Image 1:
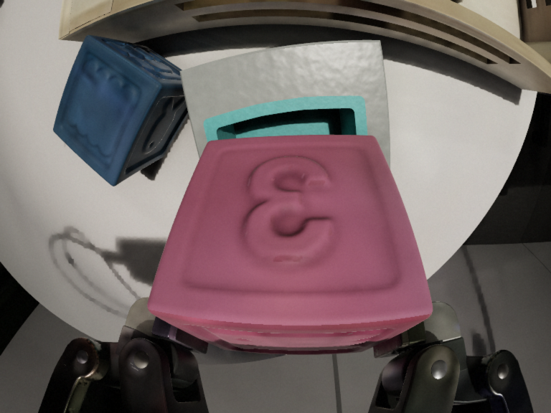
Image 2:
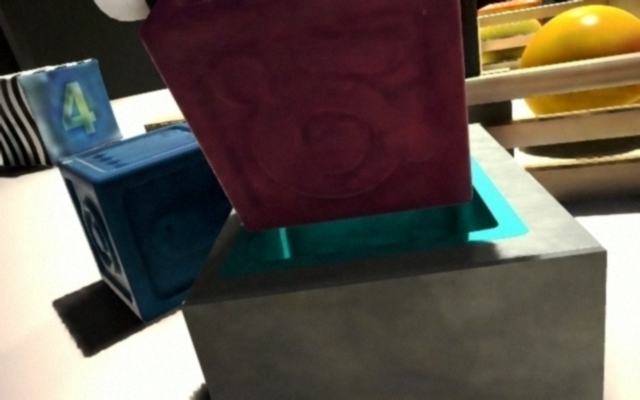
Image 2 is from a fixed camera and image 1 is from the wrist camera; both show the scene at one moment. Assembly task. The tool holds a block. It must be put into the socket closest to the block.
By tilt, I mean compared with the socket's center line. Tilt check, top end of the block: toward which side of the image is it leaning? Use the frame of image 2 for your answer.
Left

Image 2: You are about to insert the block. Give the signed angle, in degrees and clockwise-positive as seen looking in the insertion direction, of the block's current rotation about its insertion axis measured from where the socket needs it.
+6°

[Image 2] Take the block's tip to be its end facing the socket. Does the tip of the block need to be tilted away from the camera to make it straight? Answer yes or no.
no

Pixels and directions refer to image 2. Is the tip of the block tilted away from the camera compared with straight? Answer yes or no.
yes
